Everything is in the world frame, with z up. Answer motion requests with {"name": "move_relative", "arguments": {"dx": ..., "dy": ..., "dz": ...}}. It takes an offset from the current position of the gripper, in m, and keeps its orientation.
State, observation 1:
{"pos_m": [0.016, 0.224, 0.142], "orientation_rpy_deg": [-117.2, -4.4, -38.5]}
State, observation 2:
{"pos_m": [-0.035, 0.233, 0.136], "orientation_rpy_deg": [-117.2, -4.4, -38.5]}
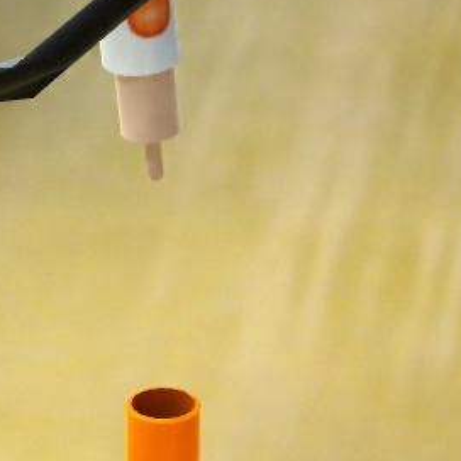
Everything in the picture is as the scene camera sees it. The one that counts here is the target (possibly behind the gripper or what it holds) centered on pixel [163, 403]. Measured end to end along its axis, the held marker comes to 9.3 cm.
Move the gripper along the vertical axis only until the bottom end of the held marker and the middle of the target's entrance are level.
{"name": "move_relative", "arguments": {"dx": 0.000, "dy": 0.000, "dz": -0.035}}

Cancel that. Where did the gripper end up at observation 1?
[0.016, 0.224, 0.142]
